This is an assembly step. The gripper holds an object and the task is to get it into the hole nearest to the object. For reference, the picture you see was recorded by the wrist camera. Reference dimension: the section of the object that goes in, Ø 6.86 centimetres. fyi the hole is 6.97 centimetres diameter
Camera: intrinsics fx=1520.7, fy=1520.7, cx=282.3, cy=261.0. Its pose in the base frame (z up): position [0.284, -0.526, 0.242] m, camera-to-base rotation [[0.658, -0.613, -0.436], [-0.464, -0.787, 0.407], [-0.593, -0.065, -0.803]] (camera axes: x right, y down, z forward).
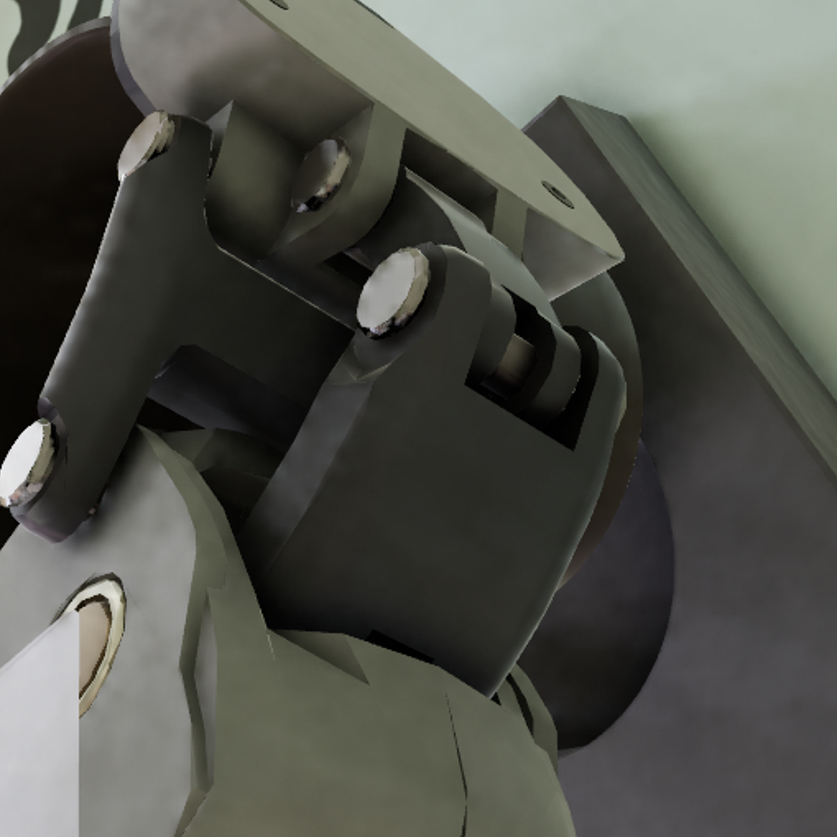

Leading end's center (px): [471, 418]
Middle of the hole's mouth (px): [466, 547]
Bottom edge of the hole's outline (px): [493, 772]
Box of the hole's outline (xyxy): [290, 330, 674, 771]
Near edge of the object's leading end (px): [648, 385]
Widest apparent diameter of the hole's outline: 445 px
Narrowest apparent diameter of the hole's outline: 378 px
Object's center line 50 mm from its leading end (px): [231, 351]
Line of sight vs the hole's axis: 30.1 degrees
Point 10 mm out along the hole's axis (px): [434, 552]
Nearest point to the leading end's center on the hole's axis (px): [437, 552]
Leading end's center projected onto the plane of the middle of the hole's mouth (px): [500, 417]
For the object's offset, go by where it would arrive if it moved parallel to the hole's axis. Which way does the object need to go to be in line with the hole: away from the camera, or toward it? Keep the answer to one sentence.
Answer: It needs to go away from the camera.
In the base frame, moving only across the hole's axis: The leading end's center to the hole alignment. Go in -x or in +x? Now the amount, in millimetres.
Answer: -x, 17.2 mm
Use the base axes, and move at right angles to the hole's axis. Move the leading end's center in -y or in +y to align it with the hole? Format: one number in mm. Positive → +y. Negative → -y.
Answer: -13.3
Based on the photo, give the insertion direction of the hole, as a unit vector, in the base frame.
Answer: [0.00, 0.00, -1.00]
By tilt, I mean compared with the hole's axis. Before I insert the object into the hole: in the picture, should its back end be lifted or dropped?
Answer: Dropped
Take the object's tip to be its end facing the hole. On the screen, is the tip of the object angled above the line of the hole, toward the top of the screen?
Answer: No
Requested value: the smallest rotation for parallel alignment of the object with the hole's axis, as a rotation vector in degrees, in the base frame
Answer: [15, 2, 0]
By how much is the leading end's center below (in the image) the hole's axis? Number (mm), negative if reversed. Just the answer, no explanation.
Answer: -19.7
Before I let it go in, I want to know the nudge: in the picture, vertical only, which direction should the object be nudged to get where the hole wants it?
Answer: Down
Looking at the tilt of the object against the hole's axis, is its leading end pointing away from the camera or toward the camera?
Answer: Toward
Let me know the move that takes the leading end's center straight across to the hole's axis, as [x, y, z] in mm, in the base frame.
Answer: [-17.2, -13.3, 0.0]
